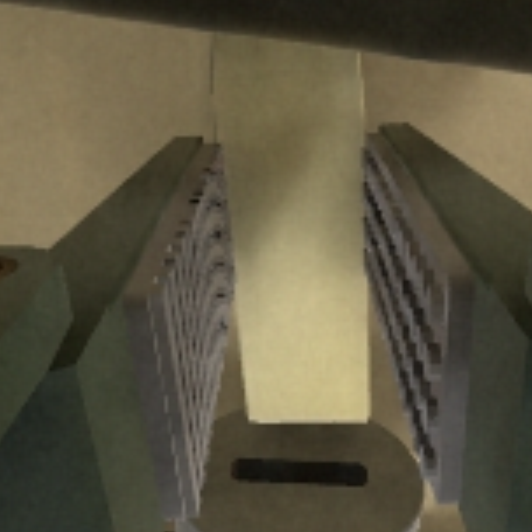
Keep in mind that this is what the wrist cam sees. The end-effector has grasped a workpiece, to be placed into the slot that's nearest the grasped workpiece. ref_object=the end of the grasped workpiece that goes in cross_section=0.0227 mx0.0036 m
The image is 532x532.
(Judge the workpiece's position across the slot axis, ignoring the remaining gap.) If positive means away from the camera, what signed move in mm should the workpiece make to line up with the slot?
-2.8 mm
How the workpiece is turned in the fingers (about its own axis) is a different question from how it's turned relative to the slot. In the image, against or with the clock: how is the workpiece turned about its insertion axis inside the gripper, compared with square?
with the clock
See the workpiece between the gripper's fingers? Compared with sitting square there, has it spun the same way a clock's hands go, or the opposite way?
It has spun the same way as a clock's hands, by 5°.
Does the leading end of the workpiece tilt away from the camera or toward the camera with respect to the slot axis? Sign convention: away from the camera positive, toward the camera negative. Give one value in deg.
-6
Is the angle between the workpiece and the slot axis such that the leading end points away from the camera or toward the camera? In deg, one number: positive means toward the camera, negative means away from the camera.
6
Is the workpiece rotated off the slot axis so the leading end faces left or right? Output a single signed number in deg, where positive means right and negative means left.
7
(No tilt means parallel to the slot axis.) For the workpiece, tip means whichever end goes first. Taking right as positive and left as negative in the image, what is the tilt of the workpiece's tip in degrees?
7°
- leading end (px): (309, 419)
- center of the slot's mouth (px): (299, 472)
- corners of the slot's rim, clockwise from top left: (233, 457), (366, 463), (368, 487), (230, 480)
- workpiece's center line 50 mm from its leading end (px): (290, 133)
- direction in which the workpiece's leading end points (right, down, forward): [0.06, 0.85, 0.52]
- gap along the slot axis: 1.05 cm
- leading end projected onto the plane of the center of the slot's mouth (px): (305, 463)
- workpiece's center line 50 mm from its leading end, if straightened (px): (329, 141)
